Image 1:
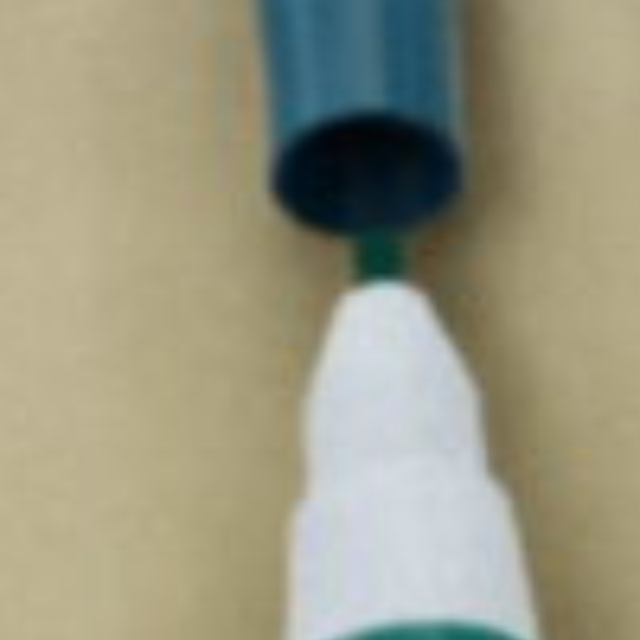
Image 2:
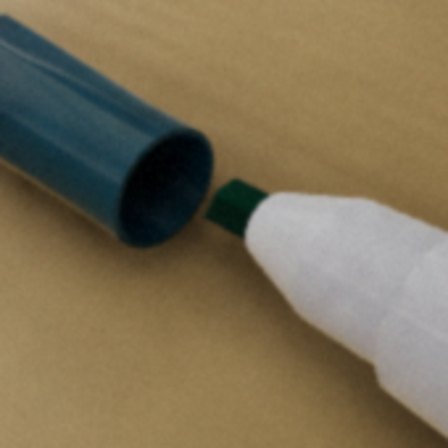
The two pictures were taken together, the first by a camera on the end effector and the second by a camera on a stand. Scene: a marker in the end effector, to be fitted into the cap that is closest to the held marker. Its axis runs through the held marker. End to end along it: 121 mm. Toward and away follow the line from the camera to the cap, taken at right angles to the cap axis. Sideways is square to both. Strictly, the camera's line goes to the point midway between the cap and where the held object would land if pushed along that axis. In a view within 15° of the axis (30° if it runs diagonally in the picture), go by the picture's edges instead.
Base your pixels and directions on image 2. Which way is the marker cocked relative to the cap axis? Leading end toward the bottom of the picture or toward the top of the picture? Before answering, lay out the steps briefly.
Leading end at [210, 199]
20 mm back along its center line: [385, 293]
If it were straight, that would be at [383, 303]
The difference has a component of 9.7 px toward the top of the picture
At about 11.77 px/mm, that's 9.7 / 11.77 = 0.8 mm
Its rear end leans asin(0.8 / 20) = 2° that way, so its leading end points toward the bottom of the picture
Answer: down

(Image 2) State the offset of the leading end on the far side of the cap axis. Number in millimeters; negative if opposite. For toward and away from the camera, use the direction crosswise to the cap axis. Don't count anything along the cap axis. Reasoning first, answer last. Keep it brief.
Image 2: leading end at [210, 199], cap at [165, 189]
Image 1: leading end at [375, 231], cap at [366, 177]
Let g be the gap along the axis, d the offset away from image 2's camera, and s the offset downward in image 2
s ≈ -1.6 mm
In image 2 it looks 4.2 mm out along the axis: 0.81 g + 0.58 d + 0.01 s = 4.2
In image 1 it looks 0.4 mm across the axis (right is positive): 0.62 d - 0.79 s = 0.4
Solving: g = 6.2 mm, d = -1.4 mm
Answer: -1.4

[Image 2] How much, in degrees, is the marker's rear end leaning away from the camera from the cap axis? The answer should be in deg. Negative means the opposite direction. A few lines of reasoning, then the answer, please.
Leading end at [210, 199]
20 mm back along its center line: [385, 293]
If it were straight, that would be at [383, 303]
The difference has a component of 3.9 px nearer to the camera
At about 5.02 px/mm, that's 3.9 / 5.02 = 0.8 mm
Its rear end leans asin(0.8 / 20) = 2° that way, so its leading end points further from the camera
Answer: -2

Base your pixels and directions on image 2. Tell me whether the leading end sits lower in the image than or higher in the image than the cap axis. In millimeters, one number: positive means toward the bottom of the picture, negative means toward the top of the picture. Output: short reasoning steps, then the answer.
Leading end at [210, 199], cap at [165, 189]
Gap along the axis ≈ 6.2 mm
Pushed straight in, it lands at [166, 172]
Its miss has a component of 15.2 px toward the top of the picture
Scale that way ≈ 9.44 px/mm
Offset = 15.2 / 9.44 = 1.6 mm
Answer: -1.6
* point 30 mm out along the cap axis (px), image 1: [394, 544]
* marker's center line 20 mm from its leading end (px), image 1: [396, 470]
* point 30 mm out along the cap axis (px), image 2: [418, 347]
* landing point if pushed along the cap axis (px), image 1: [370, 157]
